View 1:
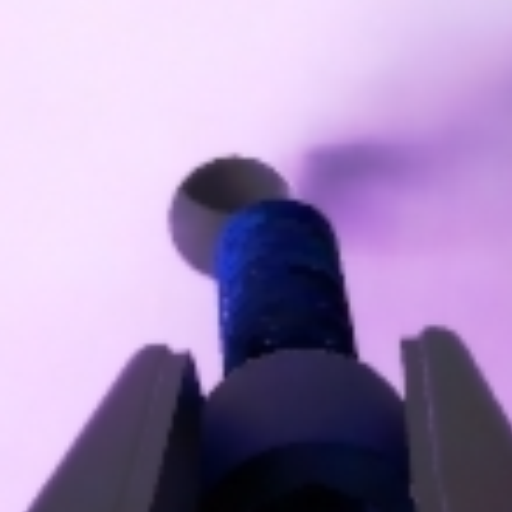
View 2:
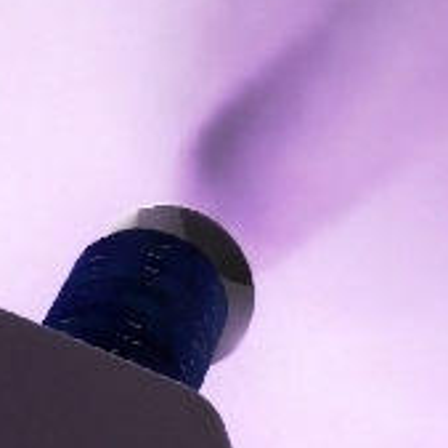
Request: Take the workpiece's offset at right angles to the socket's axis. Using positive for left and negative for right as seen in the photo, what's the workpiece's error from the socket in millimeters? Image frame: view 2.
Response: -1.4 mm

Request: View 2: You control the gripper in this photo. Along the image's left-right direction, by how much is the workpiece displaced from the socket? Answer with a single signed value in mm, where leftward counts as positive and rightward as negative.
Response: -1.4 mm

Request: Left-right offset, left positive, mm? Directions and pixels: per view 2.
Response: -1.4 mm

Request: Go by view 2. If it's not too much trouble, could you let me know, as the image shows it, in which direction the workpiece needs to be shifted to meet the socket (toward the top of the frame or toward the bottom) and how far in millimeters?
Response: Toward the bottom of the frame, 2.1 mm

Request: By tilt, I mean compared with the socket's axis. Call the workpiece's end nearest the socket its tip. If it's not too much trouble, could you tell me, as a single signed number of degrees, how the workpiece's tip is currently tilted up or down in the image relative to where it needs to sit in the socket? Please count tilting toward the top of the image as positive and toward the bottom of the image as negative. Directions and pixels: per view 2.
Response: +7.3°

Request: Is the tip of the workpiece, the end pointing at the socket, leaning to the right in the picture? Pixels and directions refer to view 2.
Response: No

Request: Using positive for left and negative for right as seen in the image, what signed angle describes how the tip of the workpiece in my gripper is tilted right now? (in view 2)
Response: 8.0°

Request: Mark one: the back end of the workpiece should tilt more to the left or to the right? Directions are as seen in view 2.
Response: left
